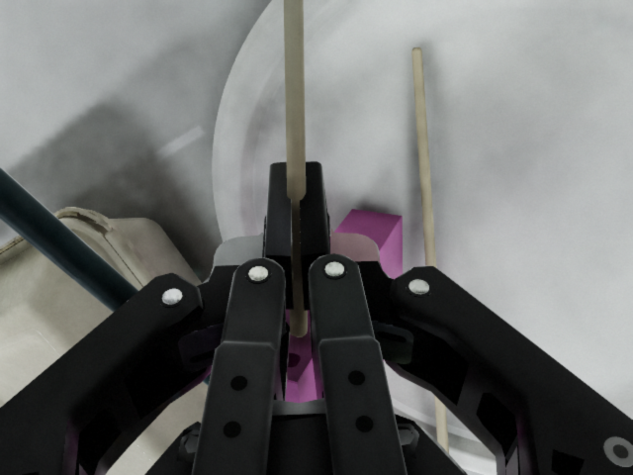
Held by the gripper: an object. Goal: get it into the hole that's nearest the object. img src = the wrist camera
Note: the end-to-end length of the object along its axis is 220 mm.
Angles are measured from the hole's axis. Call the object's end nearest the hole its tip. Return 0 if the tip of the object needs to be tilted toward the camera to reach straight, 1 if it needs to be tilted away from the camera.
1

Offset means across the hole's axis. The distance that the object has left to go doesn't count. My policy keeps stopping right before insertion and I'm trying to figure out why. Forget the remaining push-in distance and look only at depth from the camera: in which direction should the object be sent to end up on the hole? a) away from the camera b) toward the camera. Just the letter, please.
b

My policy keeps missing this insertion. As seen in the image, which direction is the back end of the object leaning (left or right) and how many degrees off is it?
Right, 6 degrees

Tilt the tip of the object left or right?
Right

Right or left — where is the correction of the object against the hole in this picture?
Left

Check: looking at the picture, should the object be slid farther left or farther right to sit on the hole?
Farther left

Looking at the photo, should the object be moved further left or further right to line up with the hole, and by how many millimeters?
Further left, 3 mm
